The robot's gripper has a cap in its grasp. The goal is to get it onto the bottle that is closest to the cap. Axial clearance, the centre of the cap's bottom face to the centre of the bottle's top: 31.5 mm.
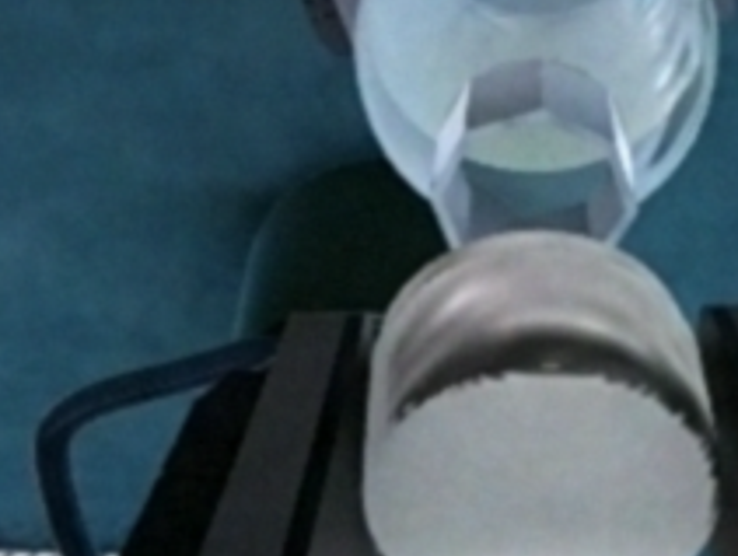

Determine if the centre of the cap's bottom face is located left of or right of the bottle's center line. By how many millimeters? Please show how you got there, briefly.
Leading end at (532, 357), bottle at (533, 203)
Gap along the axis ≈ 31.5 mm
Pushed straight on, it lands at (534, 192)
Its miss has a component of 0.6 px right
Scale that way ≈ 8.18 px/mm
Offset = 0.6 / 8.18 = 0.1 mm
Answer: 0.1 mm right
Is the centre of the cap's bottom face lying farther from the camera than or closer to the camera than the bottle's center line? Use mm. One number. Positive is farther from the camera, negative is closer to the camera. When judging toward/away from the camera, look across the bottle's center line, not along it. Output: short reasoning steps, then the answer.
Leading end at (532, 357), bottle at (533, 203)
Gap along the axis ≈ 31.5 mm
Pushed straight on, it lands at (534, 192)
Its miss has a component of 11.2 px closer to the camera
Scale that way ≈ 7.05 px/mm
Offset = 11.2 / 7.05 = 1.6 mm
Answer: -1.6
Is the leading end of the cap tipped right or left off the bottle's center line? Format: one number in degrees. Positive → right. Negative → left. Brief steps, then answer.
Leading end at (532, 357)
10 mm back along its center line: (537, 430)
If it were straight, that would be at (531, 429)
The difference has a component of 6.7 px right
At about 11.22 px/mm, that's 6.7 / 11.22 = 0.6 mm
Its tail end leans asin(0.6 / 10) = 3° that way, so its leading end points left
Answer: -3
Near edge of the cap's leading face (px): (534, 227)
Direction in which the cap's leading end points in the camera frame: [-0.02, -0.45, 0.89]
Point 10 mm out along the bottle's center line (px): (532, 248)
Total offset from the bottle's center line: 1.6 mm
